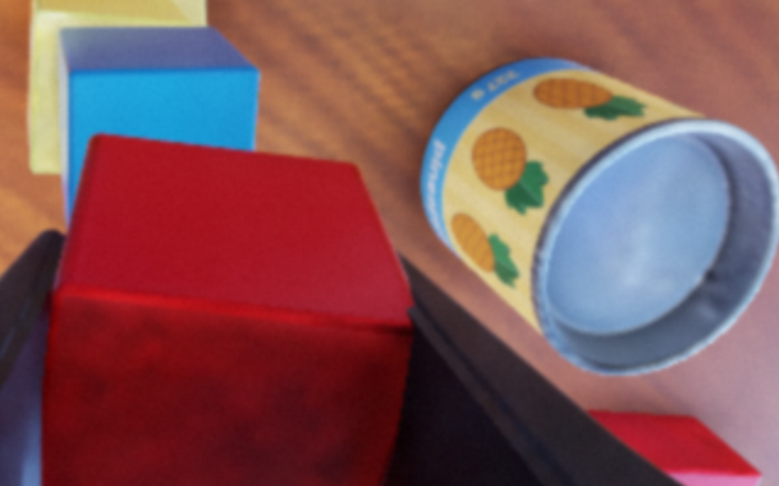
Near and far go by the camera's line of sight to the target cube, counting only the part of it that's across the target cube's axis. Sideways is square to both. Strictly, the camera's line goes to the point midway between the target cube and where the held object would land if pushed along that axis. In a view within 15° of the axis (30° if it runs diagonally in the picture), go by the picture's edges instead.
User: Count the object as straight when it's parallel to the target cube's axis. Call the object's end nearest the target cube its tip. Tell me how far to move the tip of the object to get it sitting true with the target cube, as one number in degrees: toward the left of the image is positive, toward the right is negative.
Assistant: 12°
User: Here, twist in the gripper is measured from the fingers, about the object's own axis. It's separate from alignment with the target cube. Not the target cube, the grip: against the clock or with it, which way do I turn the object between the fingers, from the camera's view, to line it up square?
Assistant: against
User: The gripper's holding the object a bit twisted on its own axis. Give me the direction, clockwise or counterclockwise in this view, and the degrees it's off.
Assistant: Clockwise, 6°
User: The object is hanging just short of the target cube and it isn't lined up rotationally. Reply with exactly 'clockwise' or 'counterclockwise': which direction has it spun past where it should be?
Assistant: clockwise
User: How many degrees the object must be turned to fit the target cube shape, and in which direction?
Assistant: 6° counterclockwise
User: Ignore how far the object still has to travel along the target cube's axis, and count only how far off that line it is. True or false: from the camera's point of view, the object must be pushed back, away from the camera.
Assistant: True
